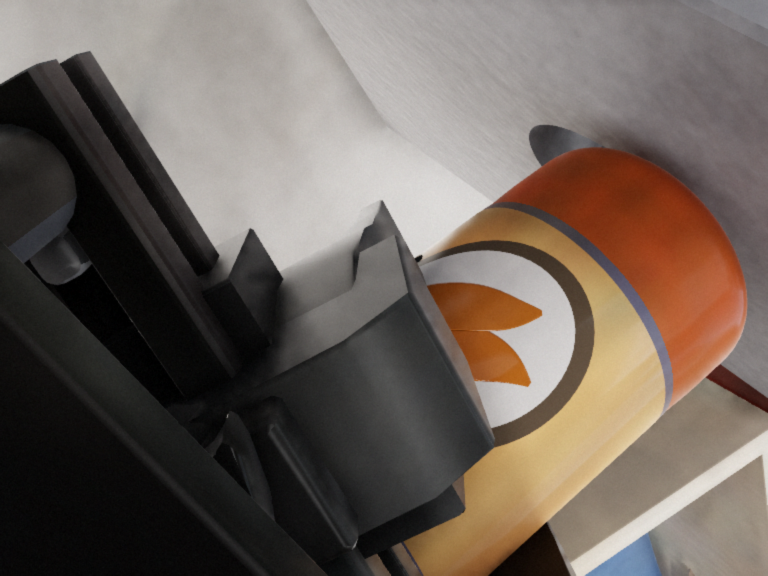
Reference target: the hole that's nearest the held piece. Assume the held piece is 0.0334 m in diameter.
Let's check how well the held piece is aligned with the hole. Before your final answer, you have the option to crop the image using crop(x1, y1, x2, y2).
crop(318, 70, 768, 520)
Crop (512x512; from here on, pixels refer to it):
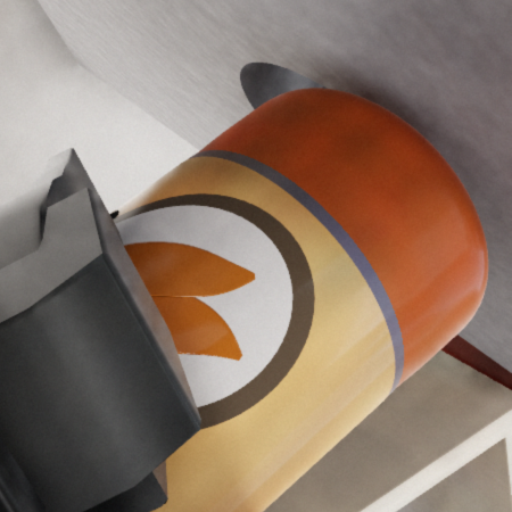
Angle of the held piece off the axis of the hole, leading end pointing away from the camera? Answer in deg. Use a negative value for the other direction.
+20
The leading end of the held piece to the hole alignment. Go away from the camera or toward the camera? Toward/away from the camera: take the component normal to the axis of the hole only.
away
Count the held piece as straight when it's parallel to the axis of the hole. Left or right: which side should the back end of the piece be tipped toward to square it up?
Right
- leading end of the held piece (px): x=376, y=201
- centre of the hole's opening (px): x=343, y=153
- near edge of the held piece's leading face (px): x=444, y=141
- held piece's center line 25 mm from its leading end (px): x=220, y=327
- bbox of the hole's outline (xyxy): [240, 62, 459, 239]
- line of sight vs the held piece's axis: 55°
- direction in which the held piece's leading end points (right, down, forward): [0.77, -0.55, 0.33]
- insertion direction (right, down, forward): [0.65, -0.76, 0.03]
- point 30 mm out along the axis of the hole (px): x=195, y=327
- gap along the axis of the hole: 0.0062 m
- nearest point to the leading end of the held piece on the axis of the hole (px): x=313, y=188
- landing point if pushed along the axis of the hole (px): x=410, y=160
